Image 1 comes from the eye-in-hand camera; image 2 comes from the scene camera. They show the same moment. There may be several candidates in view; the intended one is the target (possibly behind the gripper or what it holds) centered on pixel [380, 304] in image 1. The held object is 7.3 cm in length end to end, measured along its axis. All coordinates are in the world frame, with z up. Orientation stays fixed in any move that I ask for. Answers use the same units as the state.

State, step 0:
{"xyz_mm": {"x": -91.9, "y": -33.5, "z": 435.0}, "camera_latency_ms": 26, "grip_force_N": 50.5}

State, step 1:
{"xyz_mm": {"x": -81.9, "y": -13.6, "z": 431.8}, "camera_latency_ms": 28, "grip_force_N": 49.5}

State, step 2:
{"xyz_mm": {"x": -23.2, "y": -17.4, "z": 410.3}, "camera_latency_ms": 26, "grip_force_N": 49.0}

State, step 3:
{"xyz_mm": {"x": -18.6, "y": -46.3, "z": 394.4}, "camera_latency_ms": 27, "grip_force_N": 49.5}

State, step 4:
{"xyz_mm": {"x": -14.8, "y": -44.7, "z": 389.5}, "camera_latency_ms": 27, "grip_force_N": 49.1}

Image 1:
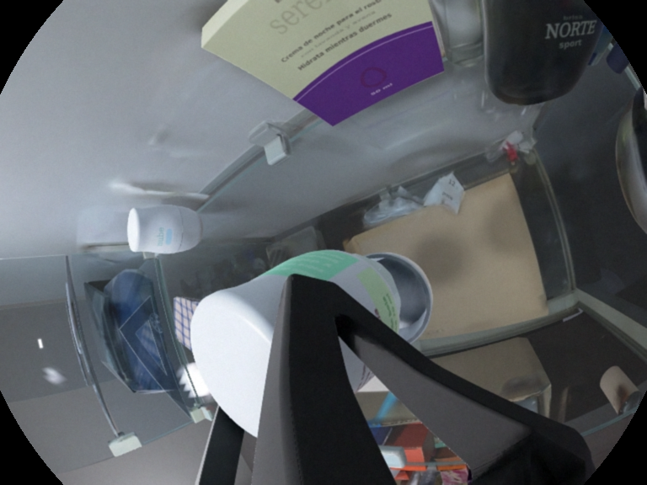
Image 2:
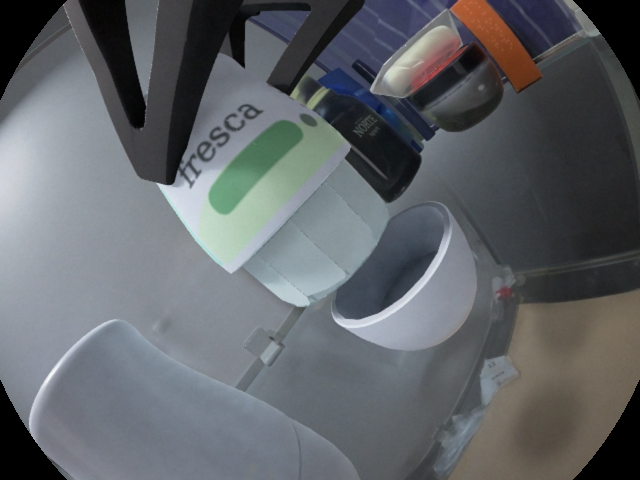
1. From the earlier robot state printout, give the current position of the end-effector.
{"x": -14.8, "y": -44.7, "z": 389.5}

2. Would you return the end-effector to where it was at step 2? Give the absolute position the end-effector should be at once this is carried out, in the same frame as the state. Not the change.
{"x": -23.2, "y": -17.4, "z": 410.3}
